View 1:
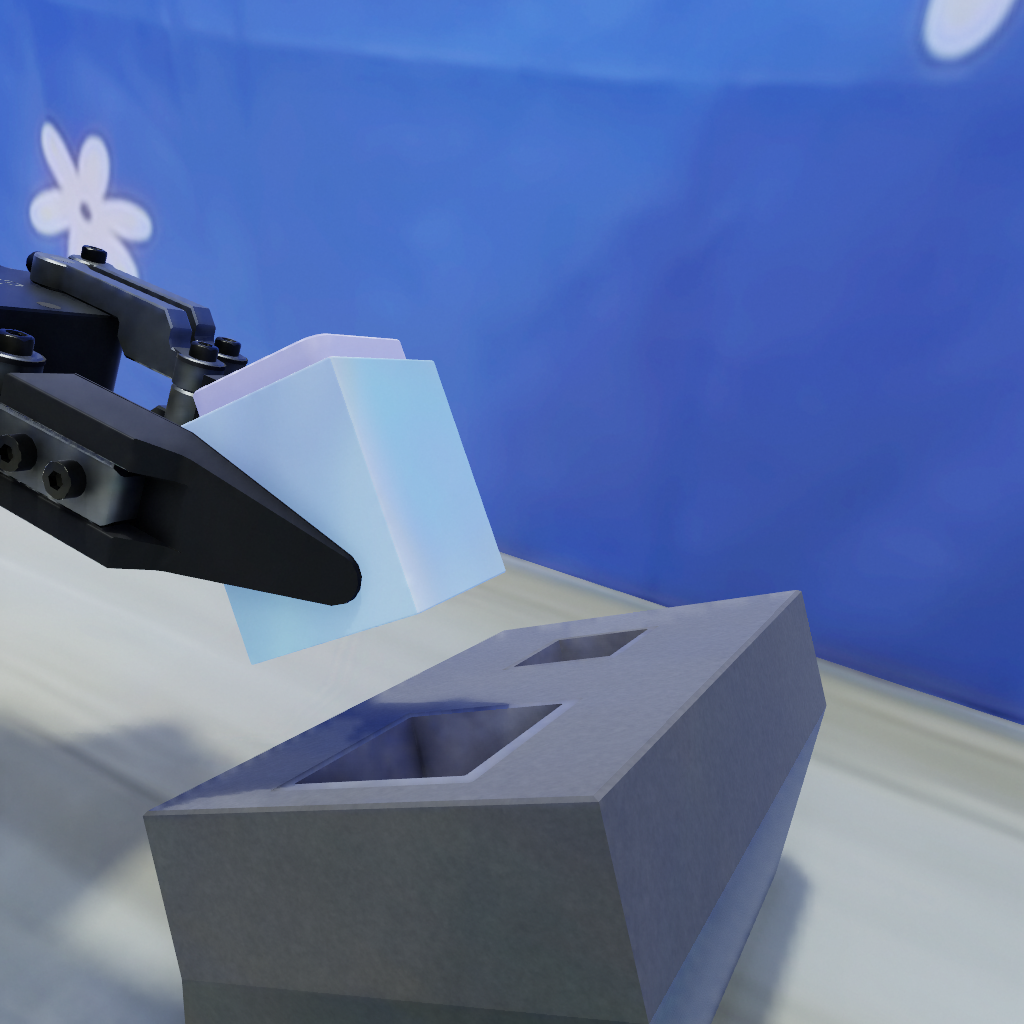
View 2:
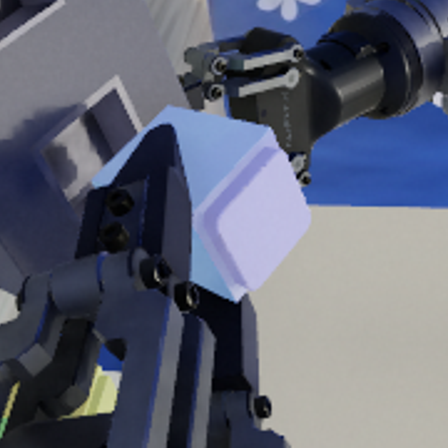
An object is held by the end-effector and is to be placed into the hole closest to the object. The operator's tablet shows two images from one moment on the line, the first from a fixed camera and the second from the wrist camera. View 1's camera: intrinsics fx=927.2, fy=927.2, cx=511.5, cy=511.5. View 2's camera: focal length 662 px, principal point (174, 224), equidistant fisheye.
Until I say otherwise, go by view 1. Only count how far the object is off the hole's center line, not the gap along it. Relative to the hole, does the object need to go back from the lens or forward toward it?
Back from the lens, 2 mm.
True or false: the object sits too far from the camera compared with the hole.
False
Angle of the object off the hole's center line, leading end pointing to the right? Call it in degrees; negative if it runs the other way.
5.9
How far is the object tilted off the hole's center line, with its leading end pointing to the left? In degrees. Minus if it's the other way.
-5.9
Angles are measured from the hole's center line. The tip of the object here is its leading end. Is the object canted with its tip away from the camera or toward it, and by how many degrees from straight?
Tip toward the camera, 2.6°
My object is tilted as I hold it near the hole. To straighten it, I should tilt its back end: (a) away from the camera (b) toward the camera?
b
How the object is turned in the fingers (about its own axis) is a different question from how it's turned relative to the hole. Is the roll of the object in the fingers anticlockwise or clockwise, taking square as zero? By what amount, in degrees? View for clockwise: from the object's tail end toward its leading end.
0.7 degrees clockwise
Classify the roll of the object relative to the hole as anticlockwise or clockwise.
anticlockwise
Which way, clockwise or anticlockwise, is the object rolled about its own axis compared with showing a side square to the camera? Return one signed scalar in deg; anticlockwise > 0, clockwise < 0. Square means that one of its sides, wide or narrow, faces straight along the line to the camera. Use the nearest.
-33.3
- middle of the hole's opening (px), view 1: (434, 742)
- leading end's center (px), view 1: (385, 616)
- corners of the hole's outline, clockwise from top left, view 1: (293, 784), (410, 717), (563, 703), (465, 775)
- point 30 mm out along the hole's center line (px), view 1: (393, 566)
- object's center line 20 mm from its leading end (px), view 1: (345, 499)
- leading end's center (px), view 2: (155, 182)
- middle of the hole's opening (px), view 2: (102, 161)
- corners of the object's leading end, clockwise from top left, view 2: (90, 180), (168, 104), (211, 184), (142, 257)
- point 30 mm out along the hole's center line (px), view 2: (171, 173)
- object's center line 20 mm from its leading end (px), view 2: (203, 199)
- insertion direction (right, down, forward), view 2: [-0.71, -0.17, 0.69]
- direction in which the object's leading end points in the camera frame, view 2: [-0.65, -0.26, 0.72]
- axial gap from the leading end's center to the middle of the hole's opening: 23 mm
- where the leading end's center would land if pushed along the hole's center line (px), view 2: (104, 173)
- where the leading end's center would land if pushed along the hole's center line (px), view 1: (416, 750)
